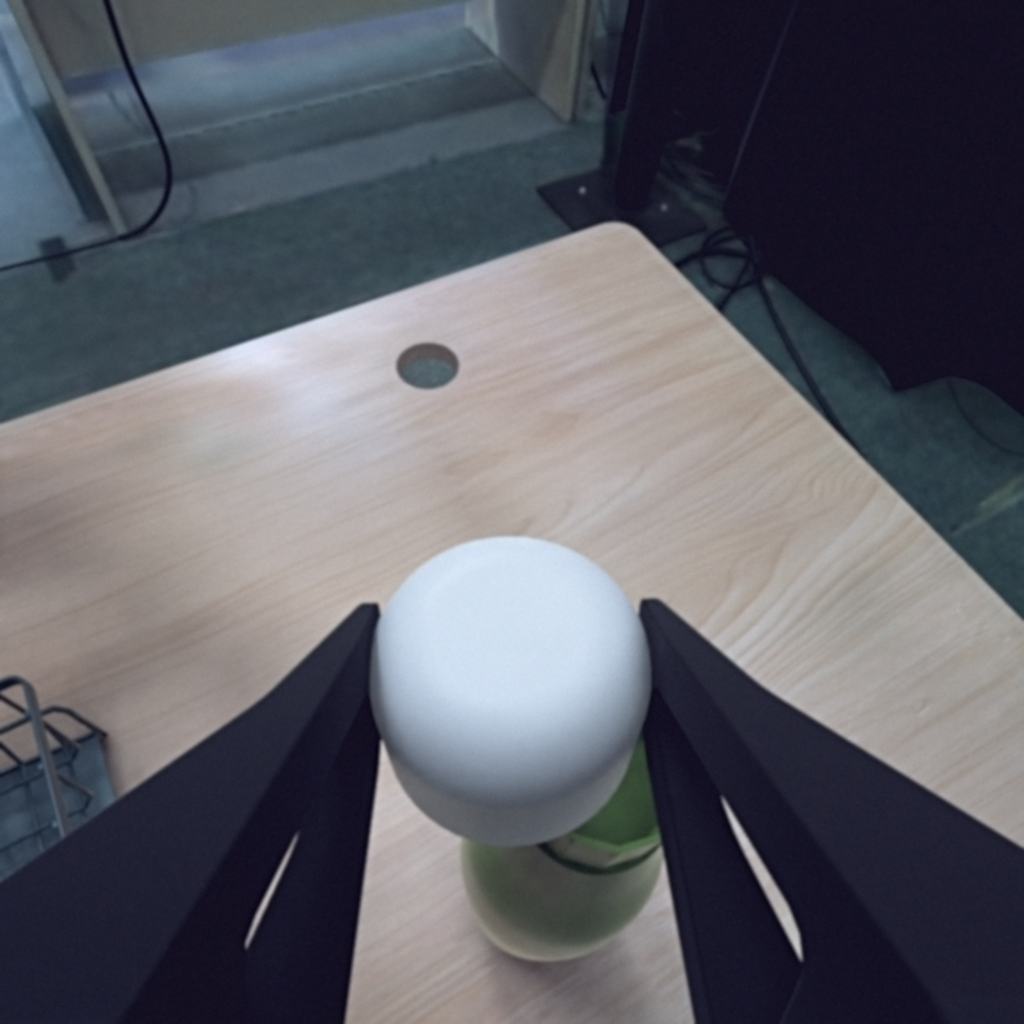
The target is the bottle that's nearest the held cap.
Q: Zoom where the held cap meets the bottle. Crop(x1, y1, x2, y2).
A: crop(110, 390, 690, 970)
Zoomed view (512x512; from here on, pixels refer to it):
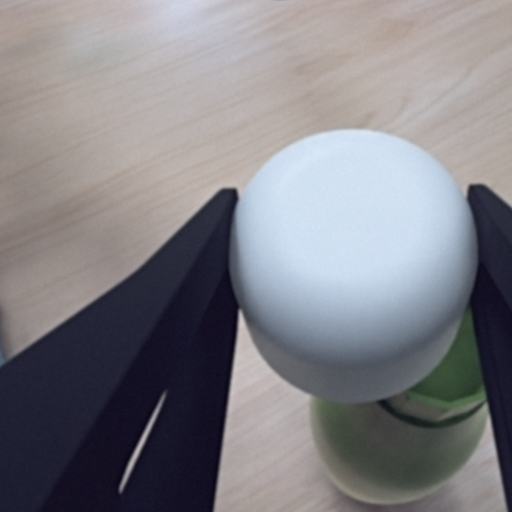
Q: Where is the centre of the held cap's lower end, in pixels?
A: (352, 286)
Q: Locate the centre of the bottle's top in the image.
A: (442, 325)
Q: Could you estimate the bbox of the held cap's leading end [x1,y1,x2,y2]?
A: [242, 192, 463, 402]
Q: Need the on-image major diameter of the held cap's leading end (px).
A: 221 px
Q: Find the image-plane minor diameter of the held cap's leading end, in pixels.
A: 210 px
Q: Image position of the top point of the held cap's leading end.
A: (352, 191)
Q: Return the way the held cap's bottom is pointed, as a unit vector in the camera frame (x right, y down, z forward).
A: [-0.02, 0.63, 0.78]
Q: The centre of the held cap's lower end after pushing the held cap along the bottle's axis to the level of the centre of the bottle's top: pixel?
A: (345, 328)
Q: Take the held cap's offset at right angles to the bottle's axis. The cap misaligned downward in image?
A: Yes
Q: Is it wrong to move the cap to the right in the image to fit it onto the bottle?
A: No
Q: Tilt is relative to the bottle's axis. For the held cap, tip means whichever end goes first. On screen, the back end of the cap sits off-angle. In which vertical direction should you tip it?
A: Down
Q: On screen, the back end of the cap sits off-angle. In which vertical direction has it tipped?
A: Up
